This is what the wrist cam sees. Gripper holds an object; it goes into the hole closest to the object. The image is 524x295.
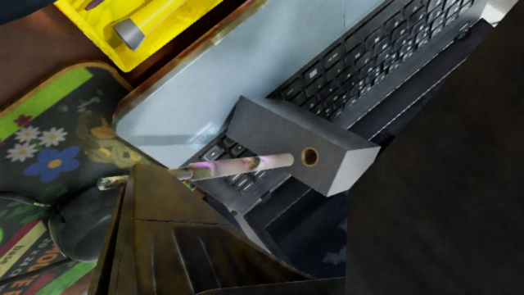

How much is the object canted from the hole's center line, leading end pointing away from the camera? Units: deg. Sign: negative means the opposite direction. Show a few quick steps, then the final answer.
If it were straight, the object would be seen about 31° from end-on
It's seen about 30° from end-on
Its back end leans 31 - 30 = 1° closer to the camera, so its leading end points farther from the camera
Answer: 1
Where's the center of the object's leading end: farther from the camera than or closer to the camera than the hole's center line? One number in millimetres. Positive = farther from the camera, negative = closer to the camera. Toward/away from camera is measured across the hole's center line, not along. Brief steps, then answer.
Leading end at (289, 159), hole at (309, 156)
Gap along the axis ≈ 12.1 mm
Pushed straight in, it lands at (300, 157)
Its miss has a component of 9.4 px farther from the camera
Scale that way ≈ 1.63 px/mm
Offset = 9.4 / 1.63 = 5.8 mm
Answer: 5.8
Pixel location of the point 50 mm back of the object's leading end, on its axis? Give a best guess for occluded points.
(228, 167)
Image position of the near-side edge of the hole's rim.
(316, 155)
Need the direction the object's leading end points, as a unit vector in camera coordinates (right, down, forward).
[0.55, -0.04, 0.83]
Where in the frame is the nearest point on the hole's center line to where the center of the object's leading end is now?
(298, 158)
